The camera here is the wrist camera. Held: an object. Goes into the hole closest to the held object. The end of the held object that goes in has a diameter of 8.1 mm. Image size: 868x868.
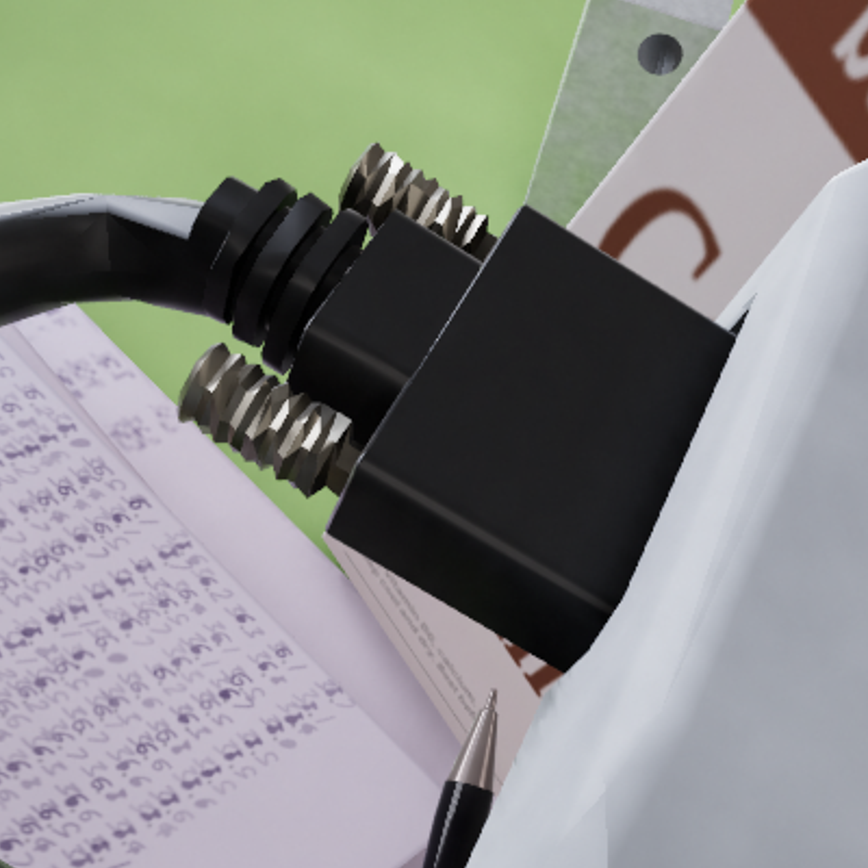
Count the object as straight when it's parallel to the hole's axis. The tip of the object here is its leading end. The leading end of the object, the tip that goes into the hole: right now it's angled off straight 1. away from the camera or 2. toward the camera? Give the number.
2
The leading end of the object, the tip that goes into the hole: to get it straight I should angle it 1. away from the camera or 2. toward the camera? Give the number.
1
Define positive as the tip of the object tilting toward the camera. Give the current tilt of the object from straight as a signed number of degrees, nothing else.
11
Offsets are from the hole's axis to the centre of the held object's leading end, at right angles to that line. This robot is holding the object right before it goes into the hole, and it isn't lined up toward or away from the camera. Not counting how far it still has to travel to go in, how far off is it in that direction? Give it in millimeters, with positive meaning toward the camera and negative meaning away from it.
-1.8 mm
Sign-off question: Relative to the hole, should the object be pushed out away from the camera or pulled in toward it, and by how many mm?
In toward the camera, 1.8 mm
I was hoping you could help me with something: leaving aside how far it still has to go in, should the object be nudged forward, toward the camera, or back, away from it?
forward
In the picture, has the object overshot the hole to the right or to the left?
It has overshot to the left.
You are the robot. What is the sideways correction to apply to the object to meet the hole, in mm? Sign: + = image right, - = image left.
+1.6 mm
